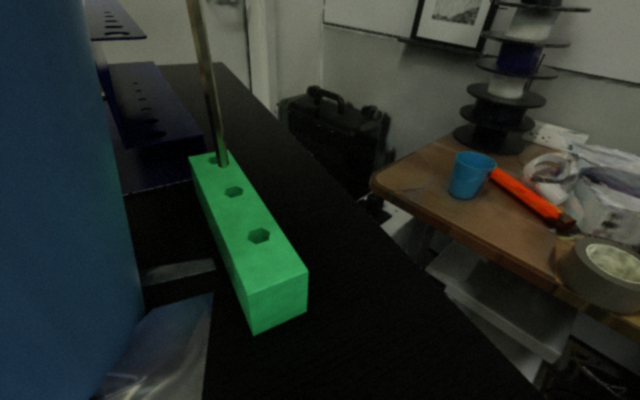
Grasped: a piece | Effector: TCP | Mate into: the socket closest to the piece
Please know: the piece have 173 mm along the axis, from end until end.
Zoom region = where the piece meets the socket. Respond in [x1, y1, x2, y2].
[160, 70, 300, 210]
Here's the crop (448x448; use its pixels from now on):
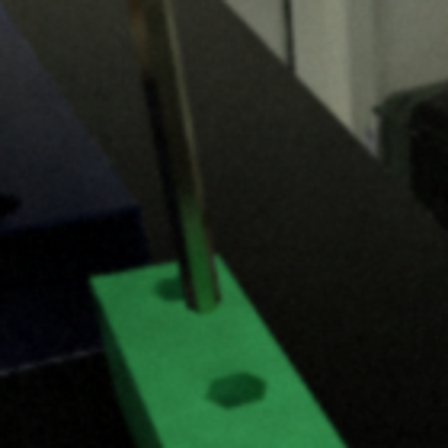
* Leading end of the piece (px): (204, 308)
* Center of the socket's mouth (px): (236, 389)
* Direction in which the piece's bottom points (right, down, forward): [-0.07, 0.81, 0.58]
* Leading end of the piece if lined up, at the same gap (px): (223, 298)
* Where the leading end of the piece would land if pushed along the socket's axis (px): (218, 401)

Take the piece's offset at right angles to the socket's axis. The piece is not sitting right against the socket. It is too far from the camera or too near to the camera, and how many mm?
Too near to the camera, by 2.2 mm.

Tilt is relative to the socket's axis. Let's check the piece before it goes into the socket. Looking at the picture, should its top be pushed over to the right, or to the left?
Left

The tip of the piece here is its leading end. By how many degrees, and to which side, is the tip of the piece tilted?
2° to the left
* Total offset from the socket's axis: 3.4 mm
